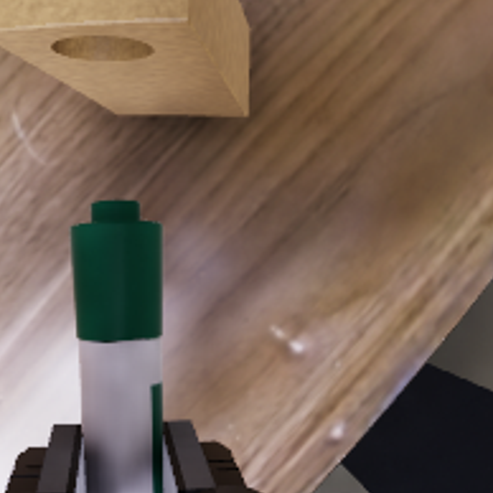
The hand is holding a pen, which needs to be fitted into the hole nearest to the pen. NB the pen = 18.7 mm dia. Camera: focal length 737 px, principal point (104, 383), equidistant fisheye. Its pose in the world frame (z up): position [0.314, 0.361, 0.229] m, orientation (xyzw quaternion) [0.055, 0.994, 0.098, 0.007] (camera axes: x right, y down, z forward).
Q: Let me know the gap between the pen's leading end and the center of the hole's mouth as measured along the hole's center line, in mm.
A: 31.4 mm
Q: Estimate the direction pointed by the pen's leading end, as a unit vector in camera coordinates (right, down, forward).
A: [-0.03, -0.99, -0.13]
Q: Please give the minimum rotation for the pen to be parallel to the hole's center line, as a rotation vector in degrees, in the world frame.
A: [-4, 1, -4]
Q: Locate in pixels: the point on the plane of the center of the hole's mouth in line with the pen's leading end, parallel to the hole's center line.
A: (120, 50)
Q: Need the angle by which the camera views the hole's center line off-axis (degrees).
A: 75°
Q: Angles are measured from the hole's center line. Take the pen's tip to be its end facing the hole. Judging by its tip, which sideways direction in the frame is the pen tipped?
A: Left
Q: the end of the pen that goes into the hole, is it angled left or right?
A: left
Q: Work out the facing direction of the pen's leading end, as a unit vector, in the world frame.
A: [-0.08, -0.99, -0.07]
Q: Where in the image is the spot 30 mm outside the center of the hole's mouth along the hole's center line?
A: (96, 194)
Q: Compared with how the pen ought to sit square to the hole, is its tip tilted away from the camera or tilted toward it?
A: Away from the camera
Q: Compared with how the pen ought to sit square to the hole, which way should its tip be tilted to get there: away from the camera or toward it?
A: Toward it
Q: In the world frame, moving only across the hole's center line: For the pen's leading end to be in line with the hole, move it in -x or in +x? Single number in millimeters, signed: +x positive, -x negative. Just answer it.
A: 3.6
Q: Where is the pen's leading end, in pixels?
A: (115, 202)
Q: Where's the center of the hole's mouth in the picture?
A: (102, 49)
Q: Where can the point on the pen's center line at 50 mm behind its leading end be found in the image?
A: (123, 449)
